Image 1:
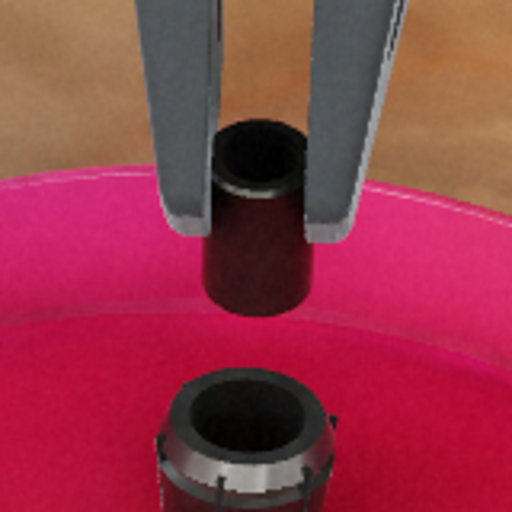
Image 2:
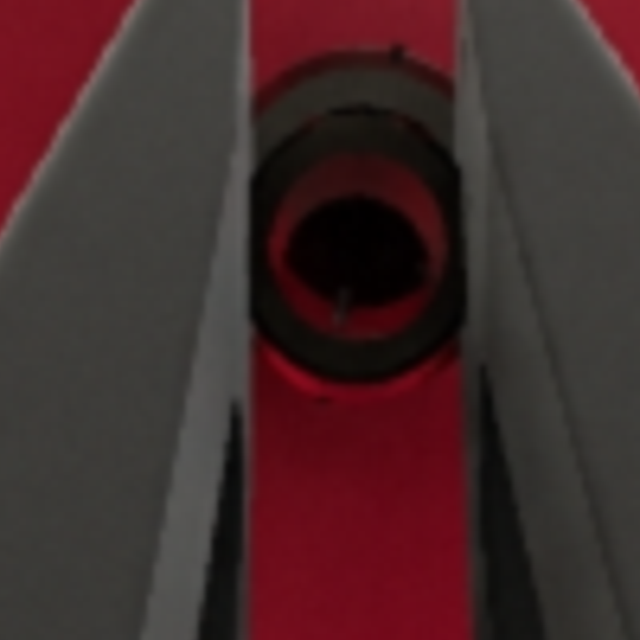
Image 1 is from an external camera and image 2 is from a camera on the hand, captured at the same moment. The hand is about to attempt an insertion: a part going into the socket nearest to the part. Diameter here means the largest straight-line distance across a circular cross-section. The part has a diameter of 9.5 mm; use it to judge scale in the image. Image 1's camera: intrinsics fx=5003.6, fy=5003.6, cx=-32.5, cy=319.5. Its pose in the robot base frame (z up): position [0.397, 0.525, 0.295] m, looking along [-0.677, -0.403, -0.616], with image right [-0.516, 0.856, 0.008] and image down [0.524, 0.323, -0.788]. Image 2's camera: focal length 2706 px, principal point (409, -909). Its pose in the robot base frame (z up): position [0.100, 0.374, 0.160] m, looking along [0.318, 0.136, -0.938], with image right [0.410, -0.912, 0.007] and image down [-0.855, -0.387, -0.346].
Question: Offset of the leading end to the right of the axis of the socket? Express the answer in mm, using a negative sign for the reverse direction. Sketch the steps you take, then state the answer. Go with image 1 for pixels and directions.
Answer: Leading end at (257, 281), socket at (247, 415)
Gap along the axis ≈ 13.5 mm
Pushed straight in, it lands at (250, 403)
Its miss has a component of 2.4 px to the right
Scale that way ≈ 11.49 px/mm
Offset = 2.4 / 11.49 = 0.2 mm
Final answer: +0.2
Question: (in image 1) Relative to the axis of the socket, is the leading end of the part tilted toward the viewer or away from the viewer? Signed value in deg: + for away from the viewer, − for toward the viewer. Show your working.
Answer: If it were straight, the part would be seen about 53° from end-on
It's seen about 45° from end-on
Its tail end leans 53 - 45 = 8° toward the viewer, so its leading end points away from the viewer
Final answer: +8
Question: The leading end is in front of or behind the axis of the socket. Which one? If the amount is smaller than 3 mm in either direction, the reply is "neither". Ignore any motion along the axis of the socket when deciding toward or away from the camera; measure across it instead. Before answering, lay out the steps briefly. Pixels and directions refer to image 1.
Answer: Leading end at (257, 281), socket at (247, 415)
Gap along the axis ≈ 13.5 mm
Pushed straight in, it lands at (250, 403)
Its miss has a component of 12.2 px away from the viewer
Scale that way ≈ 7.21 px/mm
Offset = 12.2 / 7.21 = 1.7 mm
Final answer: neither
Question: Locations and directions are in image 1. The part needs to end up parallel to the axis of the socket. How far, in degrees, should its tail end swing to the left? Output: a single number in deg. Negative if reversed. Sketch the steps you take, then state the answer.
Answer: Leading end at (257, 281)
10 mm back along its center line: (259, 197)
If it were straight, that would be at (262, 187)
The difference has a component of 2.7 px to the left
At about 11.88 px/mm, that's 2.7 / 11.88 = 0.2 mm
Its tail end leans asin(0.2 / 10) = 1° that way, so its leading end points to the right
Final answer: -1
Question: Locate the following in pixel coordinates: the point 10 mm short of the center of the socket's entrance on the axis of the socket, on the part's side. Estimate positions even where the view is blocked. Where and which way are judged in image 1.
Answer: (252, 325)
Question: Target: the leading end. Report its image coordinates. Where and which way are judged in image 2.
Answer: (355, 277)
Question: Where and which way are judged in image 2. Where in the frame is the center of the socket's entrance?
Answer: (362, 220)
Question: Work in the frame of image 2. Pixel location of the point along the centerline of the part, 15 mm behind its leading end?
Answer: (358, 245)
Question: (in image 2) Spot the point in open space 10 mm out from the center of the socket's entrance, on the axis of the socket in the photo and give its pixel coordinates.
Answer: (360, 230)
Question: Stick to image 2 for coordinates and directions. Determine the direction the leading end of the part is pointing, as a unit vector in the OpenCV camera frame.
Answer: [-0.02, 0.47, 0.88]
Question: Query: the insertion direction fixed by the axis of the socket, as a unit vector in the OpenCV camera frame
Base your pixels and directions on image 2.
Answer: [-0.01, 0.35, 0.94]
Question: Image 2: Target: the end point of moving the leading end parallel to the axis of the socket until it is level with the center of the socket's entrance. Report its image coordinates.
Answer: (358, 259)
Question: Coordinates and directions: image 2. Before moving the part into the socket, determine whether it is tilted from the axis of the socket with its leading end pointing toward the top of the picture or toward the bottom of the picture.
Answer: Down
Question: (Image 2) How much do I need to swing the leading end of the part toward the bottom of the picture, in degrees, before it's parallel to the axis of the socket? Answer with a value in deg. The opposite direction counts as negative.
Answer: -8
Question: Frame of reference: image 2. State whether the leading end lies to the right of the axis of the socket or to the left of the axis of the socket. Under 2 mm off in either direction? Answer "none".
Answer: none
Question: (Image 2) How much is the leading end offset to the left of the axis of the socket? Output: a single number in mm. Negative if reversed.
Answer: +0.1
